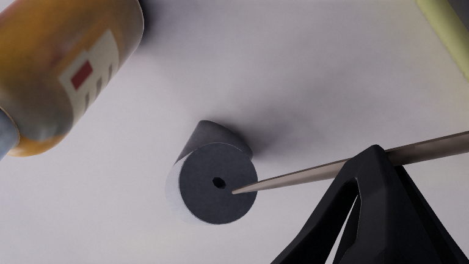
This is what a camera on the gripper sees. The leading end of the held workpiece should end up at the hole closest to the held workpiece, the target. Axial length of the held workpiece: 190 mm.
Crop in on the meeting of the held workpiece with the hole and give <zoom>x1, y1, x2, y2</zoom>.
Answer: <zoom>180, 150, 280, 250</zoom>
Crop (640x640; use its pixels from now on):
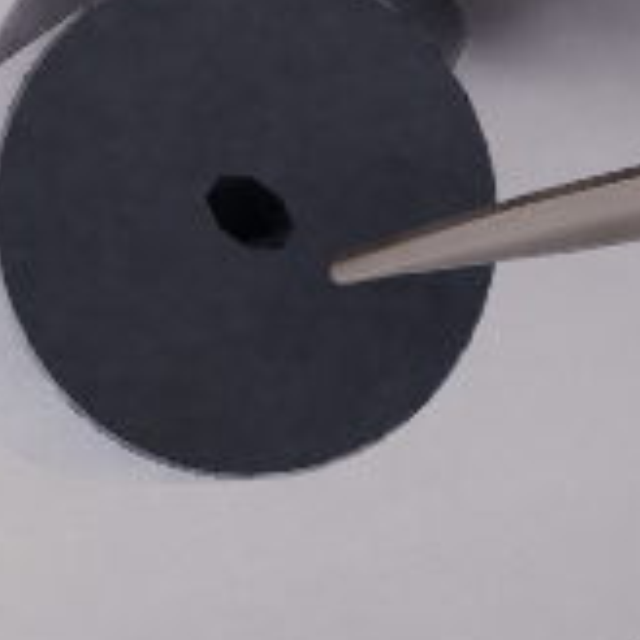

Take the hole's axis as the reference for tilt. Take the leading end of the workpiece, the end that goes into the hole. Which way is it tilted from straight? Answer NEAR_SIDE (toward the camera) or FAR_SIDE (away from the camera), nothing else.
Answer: NEAR_SIDE

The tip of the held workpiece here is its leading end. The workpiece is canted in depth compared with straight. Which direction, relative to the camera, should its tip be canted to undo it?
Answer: Away from the camera
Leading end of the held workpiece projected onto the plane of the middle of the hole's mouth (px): [297, 278]
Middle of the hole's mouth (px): [250, 212]

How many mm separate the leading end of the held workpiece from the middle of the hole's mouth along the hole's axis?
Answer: Unclear when looking along the axis: roughly 8 to 39 mm. A look from the side would help.
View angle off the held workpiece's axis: 25°
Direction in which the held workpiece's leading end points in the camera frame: [-0.41, 0.18, 0.89]
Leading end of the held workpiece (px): [344, 266]

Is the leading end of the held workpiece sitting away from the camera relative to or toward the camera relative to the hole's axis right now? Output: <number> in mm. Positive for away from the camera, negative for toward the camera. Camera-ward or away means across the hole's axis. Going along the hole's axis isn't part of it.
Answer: 2.4

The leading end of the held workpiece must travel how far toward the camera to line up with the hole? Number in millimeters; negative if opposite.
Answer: 2.4
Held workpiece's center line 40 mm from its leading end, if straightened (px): [499, 228]
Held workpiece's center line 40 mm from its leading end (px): [581, 216]
